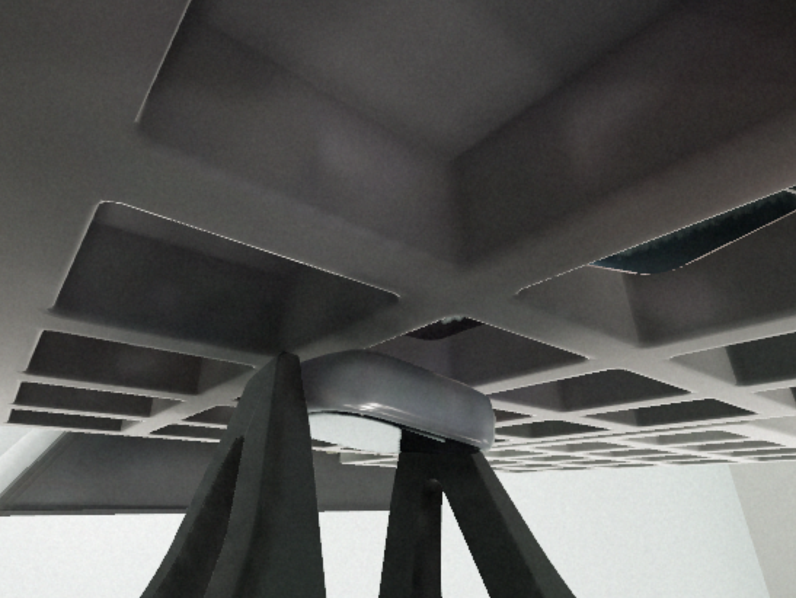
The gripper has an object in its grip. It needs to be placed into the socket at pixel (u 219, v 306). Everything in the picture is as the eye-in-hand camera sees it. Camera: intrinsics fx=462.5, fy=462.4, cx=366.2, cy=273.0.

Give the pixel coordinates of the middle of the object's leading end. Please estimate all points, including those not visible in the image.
[369, 379]
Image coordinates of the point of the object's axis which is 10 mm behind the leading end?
[361, 429]
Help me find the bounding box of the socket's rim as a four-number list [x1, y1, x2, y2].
[48, 197, 405, 357]
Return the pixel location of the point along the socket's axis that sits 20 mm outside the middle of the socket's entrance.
[205, 394]
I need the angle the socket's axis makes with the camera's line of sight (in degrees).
69
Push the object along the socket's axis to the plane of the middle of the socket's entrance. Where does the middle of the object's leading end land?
[370, 301]
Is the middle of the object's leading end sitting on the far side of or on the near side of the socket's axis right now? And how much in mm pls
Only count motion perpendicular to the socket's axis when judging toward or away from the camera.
9.4 mm to the near side
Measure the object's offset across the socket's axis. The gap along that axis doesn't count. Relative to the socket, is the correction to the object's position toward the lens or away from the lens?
Away from the lens
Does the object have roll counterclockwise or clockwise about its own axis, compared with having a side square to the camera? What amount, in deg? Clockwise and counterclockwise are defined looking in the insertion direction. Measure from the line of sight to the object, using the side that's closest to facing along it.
33 deg clockwise
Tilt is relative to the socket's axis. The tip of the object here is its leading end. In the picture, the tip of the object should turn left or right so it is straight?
left
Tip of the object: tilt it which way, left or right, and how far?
9° to the left
